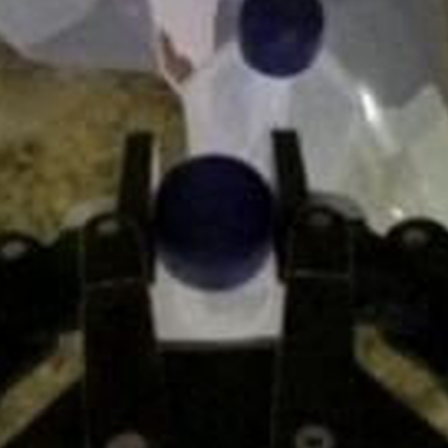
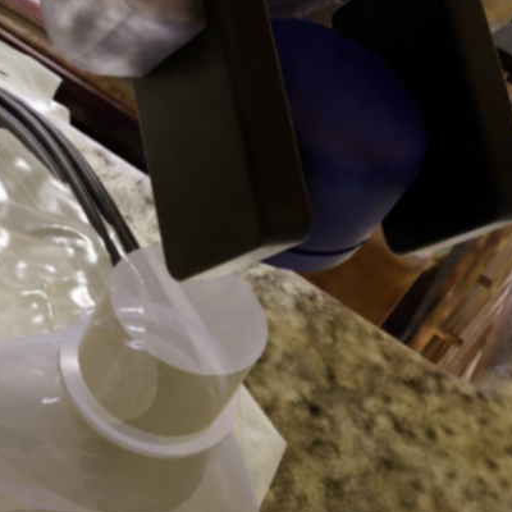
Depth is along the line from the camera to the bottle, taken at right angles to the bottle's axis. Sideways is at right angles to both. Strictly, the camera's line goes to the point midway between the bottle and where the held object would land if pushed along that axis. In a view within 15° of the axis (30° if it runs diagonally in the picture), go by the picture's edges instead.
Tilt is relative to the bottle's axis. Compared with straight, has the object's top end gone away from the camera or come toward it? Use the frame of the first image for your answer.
Away

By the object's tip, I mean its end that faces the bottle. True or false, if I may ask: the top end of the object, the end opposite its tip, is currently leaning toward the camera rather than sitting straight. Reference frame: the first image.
False

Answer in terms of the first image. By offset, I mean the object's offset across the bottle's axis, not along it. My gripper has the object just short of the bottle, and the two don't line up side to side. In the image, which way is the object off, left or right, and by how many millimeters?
Left, 2.1 mm

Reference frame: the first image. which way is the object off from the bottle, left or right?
left

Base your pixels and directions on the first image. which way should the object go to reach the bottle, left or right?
right
